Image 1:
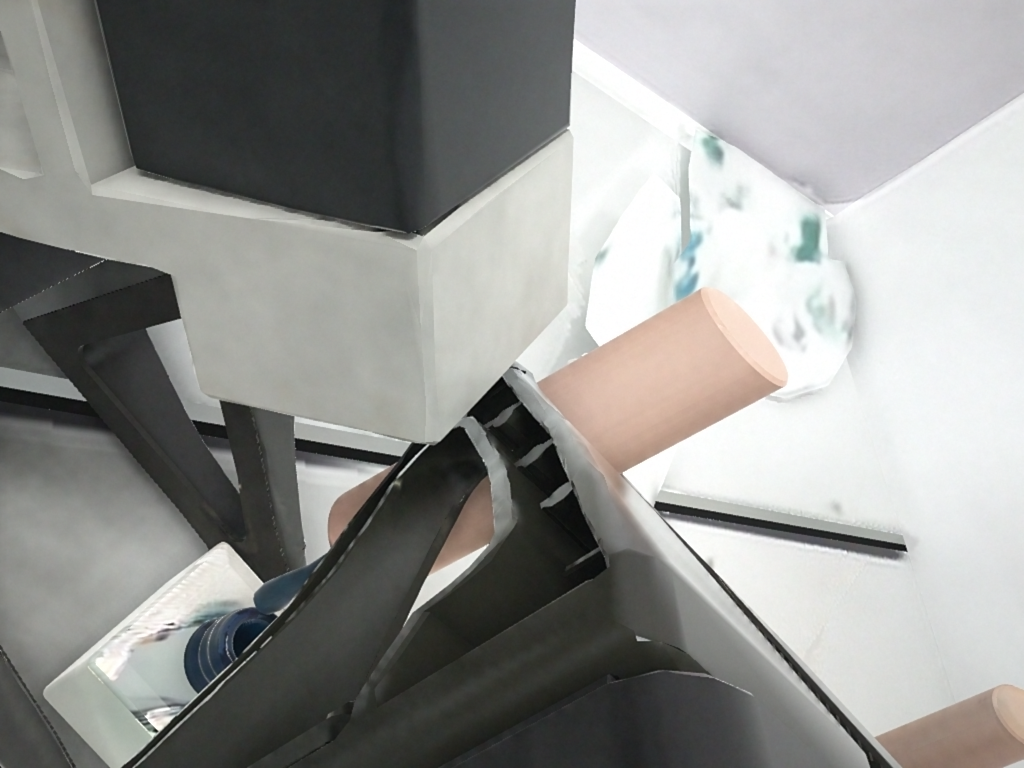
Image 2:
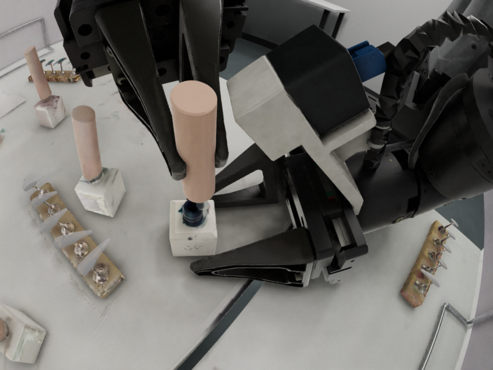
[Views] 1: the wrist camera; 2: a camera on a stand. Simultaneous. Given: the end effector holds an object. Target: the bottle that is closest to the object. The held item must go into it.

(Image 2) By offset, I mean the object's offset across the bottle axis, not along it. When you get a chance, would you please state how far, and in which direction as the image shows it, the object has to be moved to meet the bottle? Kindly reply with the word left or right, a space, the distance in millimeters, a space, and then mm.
left 5 mm

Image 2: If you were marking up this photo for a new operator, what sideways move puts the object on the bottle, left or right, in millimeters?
Left, 5 mm

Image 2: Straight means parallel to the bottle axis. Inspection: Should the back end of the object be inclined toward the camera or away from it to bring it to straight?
The back end should be inclined 13° away from the camera.

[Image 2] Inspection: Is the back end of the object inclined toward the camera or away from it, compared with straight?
The back end is inclined 13° toward the camera.

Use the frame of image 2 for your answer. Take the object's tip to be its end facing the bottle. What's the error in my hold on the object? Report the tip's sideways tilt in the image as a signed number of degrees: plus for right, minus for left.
3°

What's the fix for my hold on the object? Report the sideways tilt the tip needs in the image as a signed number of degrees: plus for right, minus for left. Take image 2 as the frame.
-3°

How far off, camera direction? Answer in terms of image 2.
3 mm too close to the camera.

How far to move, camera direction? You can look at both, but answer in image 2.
3 mm away from the camera.

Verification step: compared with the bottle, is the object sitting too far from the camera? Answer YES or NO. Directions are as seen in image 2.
NO
